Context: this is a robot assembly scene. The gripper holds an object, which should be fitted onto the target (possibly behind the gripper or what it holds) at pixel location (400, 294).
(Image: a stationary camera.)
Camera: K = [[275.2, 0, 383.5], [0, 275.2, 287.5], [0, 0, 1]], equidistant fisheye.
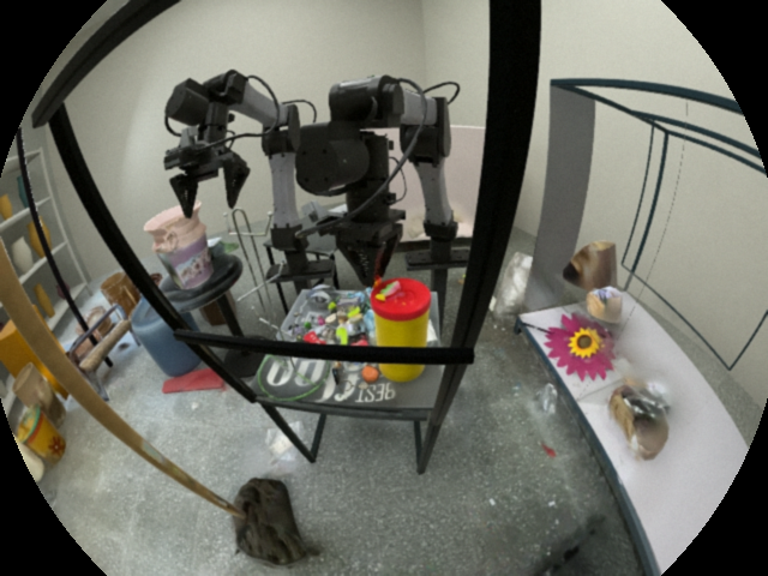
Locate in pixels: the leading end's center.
(372, 282)
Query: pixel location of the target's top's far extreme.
(398, 277)
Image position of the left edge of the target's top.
(370, 296)
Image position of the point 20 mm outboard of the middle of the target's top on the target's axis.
(400, 282)
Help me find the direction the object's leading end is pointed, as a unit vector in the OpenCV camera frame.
[0.05, 0.82, 0.57]
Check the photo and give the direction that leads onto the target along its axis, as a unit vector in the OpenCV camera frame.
[0.05, 0.82, 0.57]
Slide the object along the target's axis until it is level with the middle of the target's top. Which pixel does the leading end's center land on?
(372, 284)
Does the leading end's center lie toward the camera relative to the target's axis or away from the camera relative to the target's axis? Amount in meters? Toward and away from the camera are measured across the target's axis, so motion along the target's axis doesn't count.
Unclear from this view: probably between 0.0240 m away and 0.0360 m away. I'd look again from closer, or from another side.
